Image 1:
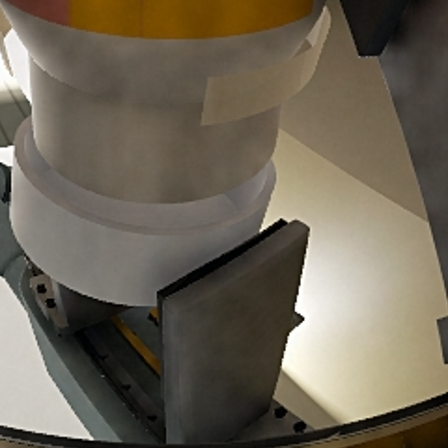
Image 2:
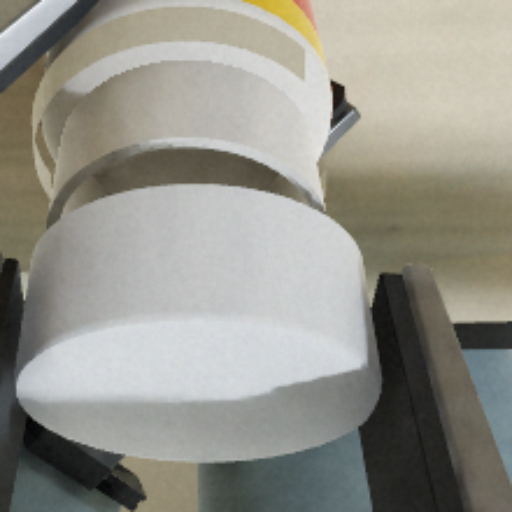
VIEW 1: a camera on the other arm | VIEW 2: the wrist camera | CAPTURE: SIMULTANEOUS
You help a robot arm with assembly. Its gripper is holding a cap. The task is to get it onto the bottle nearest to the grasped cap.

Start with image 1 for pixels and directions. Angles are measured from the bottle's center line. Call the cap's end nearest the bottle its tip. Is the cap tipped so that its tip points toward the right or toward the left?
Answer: Its tip points toward the right.
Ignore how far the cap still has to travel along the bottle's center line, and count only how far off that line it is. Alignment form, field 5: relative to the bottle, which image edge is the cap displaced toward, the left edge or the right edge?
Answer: Left edge
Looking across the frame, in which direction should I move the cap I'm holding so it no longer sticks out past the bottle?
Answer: To the right.
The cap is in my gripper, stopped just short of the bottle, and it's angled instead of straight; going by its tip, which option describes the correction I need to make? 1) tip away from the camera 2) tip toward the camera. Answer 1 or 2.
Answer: 2
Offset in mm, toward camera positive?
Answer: -0.7 mm
